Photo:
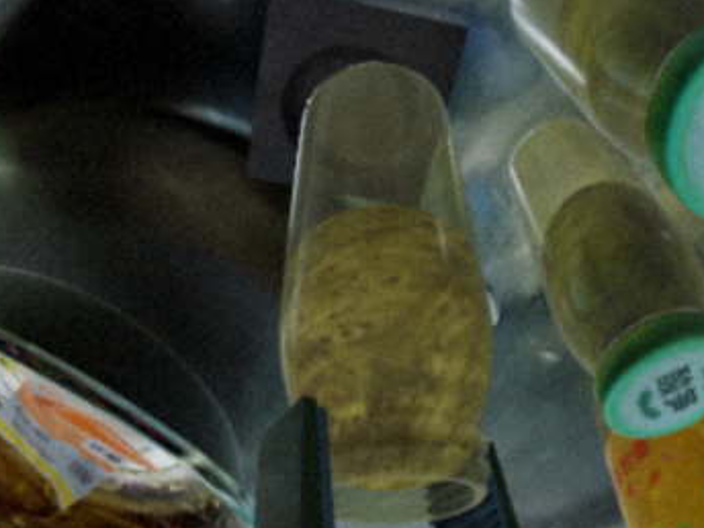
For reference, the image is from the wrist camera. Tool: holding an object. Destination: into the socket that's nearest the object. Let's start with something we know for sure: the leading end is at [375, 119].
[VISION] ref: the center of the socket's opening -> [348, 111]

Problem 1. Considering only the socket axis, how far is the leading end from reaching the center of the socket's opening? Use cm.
Unclear from this far: roughly 0 to 2.1 cm. A closer look would help.
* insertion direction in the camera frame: [-0.01, -0.51, 0.86]
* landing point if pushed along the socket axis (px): [376, 109]

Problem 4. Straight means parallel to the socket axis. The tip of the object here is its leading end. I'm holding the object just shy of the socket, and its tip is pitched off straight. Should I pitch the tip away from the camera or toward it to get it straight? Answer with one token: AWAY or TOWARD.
AWAY

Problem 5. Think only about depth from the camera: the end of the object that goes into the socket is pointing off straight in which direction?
Toward the camera
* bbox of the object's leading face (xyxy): [308, 60, 441, 171]
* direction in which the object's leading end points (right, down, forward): [-0.06, -0.68, 0.73]
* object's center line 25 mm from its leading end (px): [376, 154]

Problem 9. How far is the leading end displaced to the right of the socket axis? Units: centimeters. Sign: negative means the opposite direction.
1.2

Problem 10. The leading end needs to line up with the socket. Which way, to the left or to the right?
left
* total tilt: 13°
